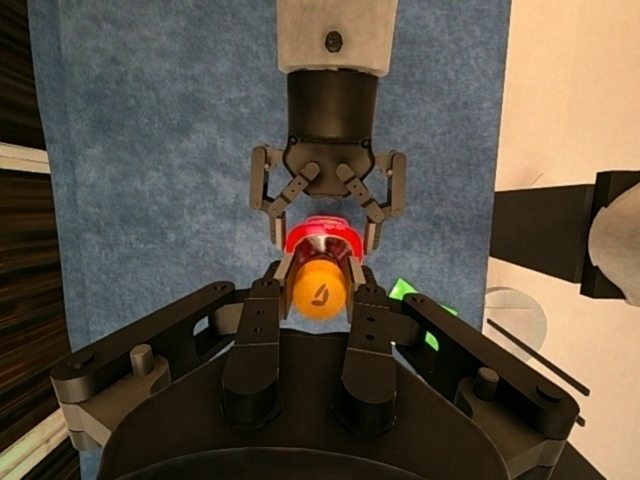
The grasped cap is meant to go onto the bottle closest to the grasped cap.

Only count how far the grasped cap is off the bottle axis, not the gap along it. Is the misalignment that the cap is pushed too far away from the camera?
Yes
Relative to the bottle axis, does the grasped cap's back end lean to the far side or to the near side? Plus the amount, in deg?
far side, 8.3 deg
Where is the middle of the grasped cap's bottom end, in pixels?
(320, 283)
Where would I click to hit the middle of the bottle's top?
(321, 277)
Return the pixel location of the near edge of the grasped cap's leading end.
(323, 259)
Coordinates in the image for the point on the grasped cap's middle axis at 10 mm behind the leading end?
(319, 290)
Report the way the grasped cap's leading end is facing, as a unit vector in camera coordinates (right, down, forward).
[0.02, -0.27, 0.96]
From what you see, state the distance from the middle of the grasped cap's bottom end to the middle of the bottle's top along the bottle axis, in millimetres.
4.2 mm
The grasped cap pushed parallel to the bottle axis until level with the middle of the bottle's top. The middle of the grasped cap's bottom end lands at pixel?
(320, 281)
